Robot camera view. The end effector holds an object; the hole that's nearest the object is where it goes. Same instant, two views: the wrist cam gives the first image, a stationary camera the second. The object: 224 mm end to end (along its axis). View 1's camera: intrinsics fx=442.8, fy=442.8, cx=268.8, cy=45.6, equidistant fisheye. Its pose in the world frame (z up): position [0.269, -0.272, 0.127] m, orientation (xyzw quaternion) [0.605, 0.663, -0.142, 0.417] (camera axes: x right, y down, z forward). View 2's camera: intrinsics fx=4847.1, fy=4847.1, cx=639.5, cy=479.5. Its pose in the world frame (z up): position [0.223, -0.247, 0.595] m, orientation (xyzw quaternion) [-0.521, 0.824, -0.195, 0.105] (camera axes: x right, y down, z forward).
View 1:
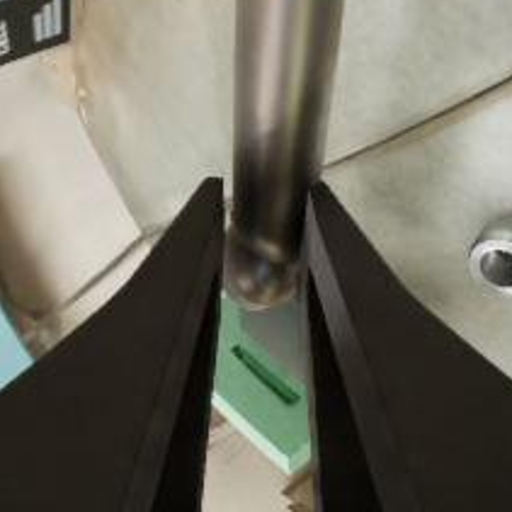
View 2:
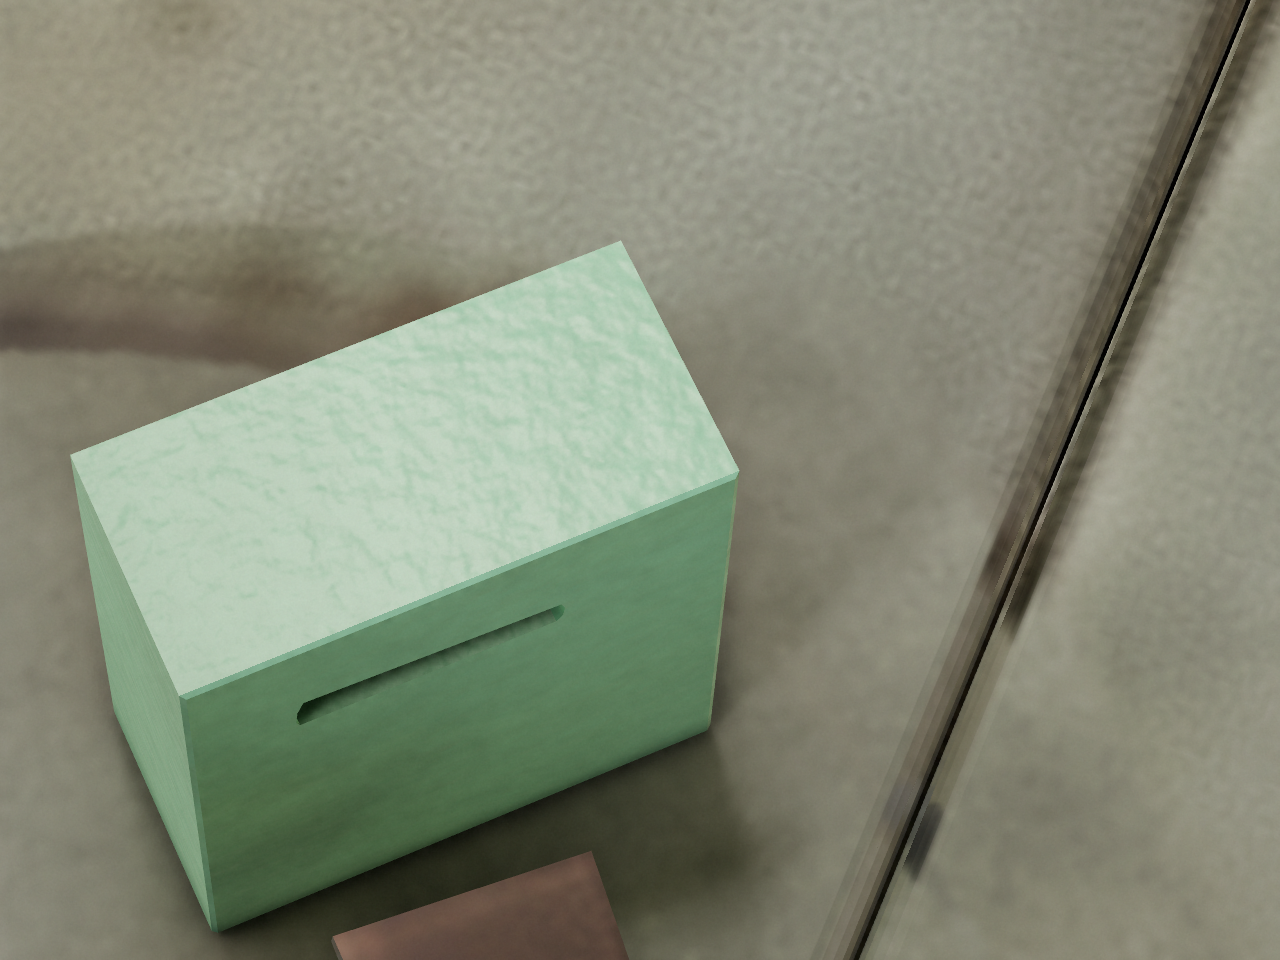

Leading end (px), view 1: [274, 357]
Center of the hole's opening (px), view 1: [262, 375]
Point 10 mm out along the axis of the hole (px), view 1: [260, 364]
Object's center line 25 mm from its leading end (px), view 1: [277, 317]
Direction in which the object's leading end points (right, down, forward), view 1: [-0.03, 0.91, 0.41]
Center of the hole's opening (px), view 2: [431, 661]
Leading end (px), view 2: [461, 894]
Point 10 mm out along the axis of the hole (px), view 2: [466, 735]
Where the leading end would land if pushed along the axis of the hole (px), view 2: [364, 688]
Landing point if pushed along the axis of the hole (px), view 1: [279, 388]

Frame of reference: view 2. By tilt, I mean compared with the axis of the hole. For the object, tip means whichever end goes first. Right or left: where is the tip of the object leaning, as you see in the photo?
right

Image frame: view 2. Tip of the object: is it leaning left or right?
Right.

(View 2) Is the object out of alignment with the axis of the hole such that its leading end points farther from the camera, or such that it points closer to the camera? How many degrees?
3° closer

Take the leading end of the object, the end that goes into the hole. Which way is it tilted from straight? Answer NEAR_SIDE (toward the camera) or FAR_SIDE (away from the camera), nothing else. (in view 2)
NEAR_SIDE

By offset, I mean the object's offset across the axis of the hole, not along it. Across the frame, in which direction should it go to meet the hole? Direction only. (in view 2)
right

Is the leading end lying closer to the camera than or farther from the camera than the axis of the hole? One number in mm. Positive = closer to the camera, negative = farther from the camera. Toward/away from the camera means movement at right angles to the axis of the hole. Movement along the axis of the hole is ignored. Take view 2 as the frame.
+1.2

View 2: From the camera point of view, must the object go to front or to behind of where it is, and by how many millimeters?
To behind, 1.2 mm
